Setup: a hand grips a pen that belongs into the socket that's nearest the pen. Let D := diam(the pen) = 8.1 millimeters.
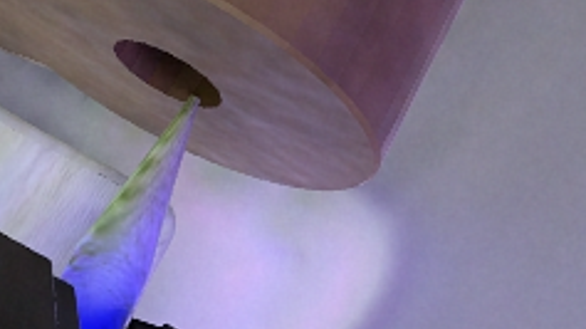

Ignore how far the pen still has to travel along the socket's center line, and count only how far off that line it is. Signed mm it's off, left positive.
-3.9 mm
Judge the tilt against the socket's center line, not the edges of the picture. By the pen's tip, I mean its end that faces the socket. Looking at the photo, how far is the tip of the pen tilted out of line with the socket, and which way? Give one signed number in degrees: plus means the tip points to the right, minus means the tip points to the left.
-2°
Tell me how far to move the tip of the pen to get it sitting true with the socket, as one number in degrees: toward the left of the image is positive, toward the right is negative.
-2°
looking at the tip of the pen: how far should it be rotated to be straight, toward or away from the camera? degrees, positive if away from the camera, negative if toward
-3°
